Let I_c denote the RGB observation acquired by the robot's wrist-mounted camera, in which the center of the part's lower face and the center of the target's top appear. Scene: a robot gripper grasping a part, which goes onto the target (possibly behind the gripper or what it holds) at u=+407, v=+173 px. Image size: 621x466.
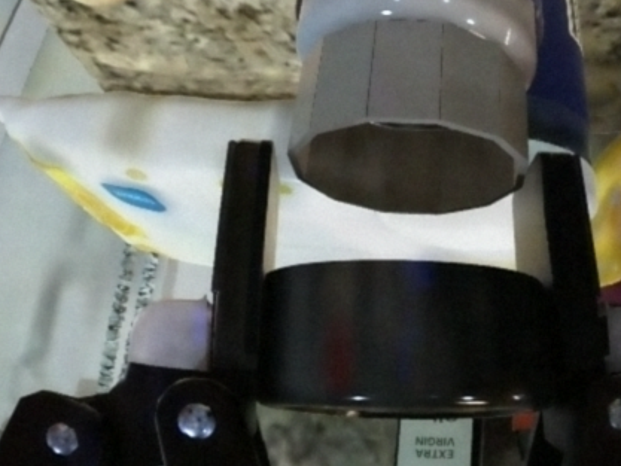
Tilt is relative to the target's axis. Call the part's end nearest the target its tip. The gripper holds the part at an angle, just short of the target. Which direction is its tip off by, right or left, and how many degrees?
Left, 5 degrees

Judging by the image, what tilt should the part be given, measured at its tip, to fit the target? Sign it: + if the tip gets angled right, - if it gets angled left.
5°

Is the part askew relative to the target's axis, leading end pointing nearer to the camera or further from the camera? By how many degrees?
1° nearer

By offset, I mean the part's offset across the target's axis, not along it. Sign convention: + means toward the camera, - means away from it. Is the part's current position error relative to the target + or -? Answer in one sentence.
The error is -.

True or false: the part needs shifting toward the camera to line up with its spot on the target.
True
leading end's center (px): (400, 288)
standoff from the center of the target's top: 17.7 mm
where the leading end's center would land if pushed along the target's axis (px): (407, 189)
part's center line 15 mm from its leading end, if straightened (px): (394, 377)
